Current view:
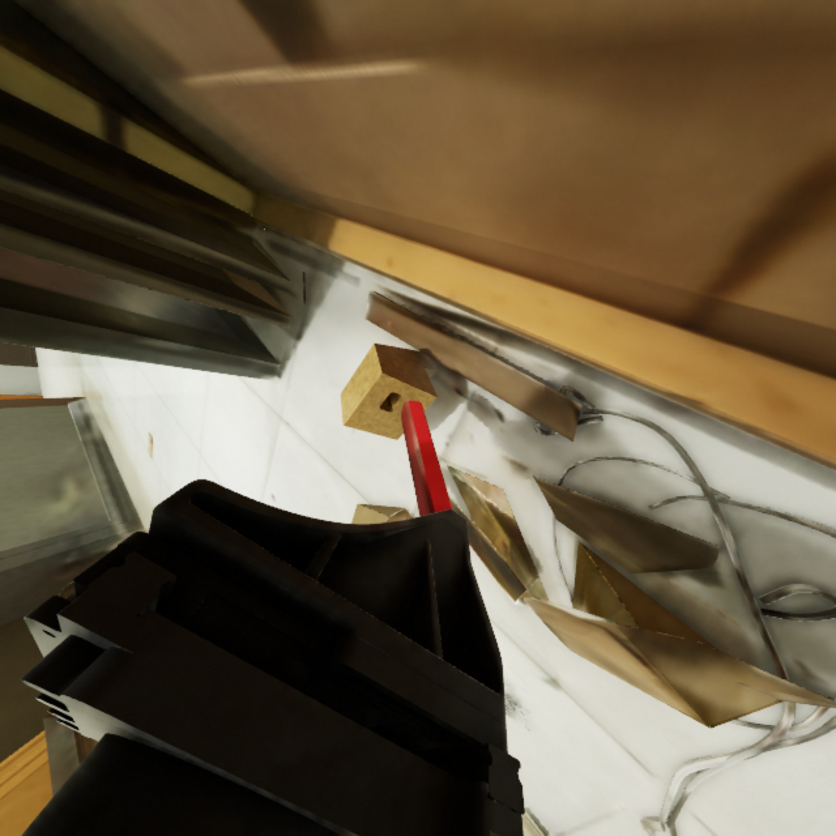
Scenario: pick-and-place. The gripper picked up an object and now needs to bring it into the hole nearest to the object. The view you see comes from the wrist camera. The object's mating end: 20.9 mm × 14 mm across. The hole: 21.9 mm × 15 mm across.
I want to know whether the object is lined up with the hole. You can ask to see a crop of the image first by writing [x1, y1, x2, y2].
[340, 350, 480, 490]
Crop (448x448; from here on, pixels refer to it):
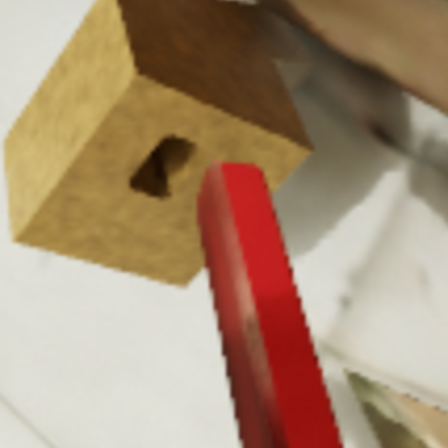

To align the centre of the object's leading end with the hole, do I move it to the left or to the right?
Left

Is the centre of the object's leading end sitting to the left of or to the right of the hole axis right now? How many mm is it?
Right, 14.2 mm

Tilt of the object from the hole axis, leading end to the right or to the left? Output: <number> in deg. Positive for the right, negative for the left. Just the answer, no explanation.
4

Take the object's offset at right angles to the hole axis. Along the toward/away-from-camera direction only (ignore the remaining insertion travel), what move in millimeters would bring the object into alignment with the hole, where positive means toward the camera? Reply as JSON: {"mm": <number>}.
{"mm": -5.2}

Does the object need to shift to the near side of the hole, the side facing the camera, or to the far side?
far

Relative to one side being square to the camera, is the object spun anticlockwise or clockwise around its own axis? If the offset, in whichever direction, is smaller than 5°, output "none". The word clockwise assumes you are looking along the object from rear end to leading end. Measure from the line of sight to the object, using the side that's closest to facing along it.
Clockwise

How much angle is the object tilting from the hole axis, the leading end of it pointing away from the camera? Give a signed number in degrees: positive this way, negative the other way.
4

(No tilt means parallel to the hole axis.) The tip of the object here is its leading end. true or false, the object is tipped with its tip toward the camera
false

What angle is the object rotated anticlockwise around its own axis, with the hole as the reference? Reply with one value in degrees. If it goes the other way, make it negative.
22

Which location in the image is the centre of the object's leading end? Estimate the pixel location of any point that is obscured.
[226, 180]

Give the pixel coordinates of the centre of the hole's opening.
[167, 168]

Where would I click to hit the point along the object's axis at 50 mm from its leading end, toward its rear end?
[261, 329]

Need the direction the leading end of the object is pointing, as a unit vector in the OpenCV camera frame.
[-0.17, -0.69, 0.70]

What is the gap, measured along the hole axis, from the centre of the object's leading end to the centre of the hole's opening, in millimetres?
16.1 mm

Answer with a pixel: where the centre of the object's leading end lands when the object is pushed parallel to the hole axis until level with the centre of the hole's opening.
[212, 140]
